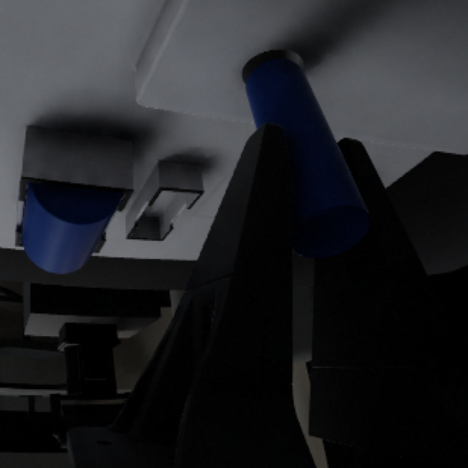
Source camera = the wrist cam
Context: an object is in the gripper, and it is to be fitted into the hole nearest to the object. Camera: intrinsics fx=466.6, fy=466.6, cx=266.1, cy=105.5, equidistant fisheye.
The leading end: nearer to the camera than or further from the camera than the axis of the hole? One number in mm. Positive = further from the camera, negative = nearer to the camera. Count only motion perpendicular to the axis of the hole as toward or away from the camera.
-0.5

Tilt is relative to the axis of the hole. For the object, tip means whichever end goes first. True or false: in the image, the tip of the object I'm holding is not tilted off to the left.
False

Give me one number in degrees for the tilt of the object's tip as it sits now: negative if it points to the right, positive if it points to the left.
+4°

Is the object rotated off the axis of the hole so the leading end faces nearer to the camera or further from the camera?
further

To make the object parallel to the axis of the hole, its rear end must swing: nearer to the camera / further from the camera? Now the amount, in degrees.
15 degrees further
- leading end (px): [275, 83]
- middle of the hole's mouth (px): [273, 71]
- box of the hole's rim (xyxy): [242, 49, 302, 90]
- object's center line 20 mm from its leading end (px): [293, 133]
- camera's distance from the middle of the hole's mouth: 12.6 cm
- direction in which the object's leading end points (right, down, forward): [-0.20, -0.61, 0.77]
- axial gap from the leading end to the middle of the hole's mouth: 4.8 mm
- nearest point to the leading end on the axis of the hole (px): [276, 84]
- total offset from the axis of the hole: 0.6 mm
